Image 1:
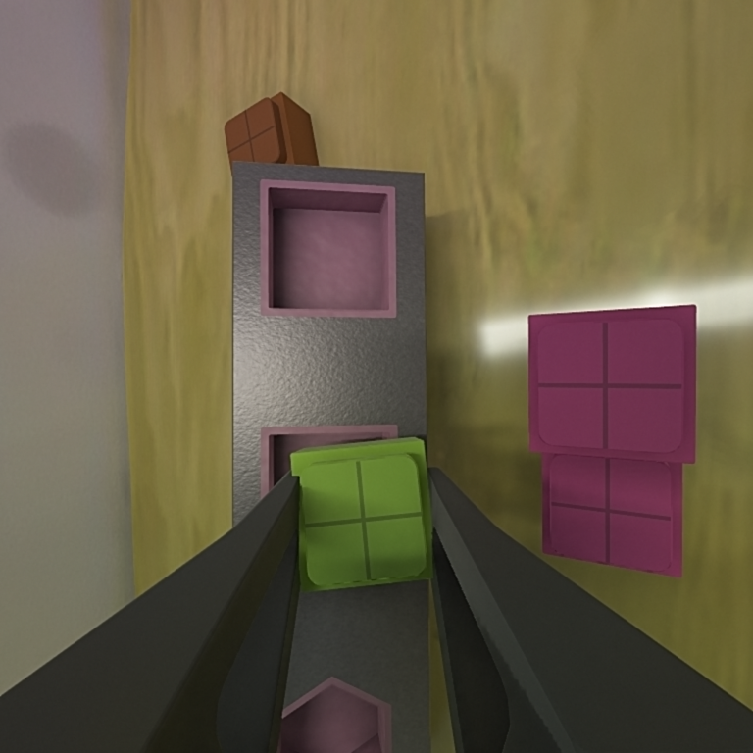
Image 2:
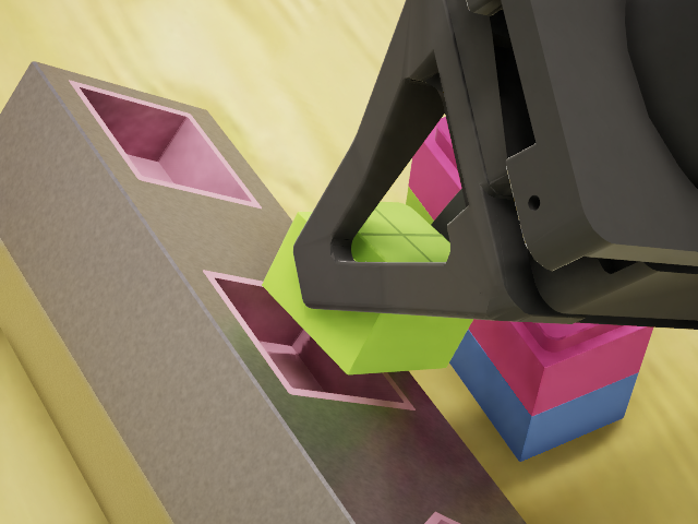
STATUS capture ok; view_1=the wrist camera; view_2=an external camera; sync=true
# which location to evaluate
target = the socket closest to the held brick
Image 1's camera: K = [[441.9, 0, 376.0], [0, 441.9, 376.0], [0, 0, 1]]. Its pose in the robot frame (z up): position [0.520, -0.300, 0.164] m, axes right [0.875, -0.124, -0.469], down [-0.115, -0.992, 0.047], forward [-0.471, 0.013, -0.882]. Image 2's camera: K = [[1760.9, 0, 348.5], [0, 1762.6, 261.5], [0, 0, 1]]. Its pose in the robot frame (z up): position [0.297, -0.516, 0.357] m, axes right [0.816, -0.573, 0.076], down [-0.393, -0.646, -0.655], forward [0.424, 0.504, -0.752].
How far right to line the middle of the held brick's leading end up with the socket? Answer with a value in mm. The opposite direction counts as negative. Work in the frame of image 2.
-6
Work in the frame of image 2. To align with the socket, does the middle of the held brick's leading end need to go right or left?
Left
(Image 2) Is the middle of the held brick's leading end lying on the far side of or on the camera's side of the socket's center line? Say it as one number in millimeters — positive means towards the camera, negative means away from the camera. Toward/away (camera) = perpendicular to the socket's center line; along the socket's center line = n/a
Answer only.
-7
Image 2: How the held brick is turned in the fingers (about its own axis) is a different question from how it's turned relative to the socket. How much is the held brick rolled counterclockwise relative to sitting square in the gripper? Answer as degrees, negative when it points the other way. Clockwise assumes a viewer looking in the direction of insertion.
5.1
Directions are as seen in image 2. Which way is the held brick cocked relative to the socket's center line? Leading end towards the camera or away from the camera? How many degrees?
3.2° away
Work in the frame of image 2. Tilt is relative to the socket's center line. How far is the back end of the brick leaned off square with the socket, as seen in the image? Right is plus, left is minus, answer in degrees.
-7.5°
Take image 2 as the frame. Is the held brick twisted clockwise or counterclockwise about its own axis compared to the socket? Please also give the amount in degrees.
4.8° counterclockwise
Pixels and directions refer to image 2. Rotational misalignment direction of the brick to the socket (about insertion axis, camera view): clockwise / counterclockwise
counterclockwise
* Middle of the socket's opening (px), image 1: (330, 494)
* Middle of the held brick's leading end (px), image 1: (364, 500)
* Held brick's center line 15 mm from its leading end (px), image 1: (363, 511)
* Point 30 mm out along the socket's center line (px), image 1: (336, 526)
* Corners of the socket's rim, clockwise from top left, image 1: (268, 434), (390, 431), (391, 552), (268, 559)
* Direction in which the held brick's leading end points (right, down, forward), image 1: [-0.02, 0.10, 1.00]
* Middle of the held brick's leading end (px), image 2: (354, 326)
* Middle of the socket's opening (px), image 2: (309, 340)
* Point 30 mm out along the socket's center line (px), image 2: (386, 234)
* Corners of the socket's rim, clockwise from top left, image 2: (213, 277), (325, 298), (404, 403), (292, 388)
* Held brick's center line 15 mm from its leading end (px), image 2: (384, 270)
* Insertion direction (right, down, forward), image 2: [-0.54, 0.76, 0.36]
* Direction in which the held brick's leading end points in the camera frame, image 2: [-0.42, 0.81, 0.40]
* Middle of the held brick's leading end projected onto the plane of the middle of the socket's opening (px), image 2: (339, 347)
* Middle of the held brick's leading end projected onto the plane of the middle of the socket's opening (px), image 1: (362, 495)
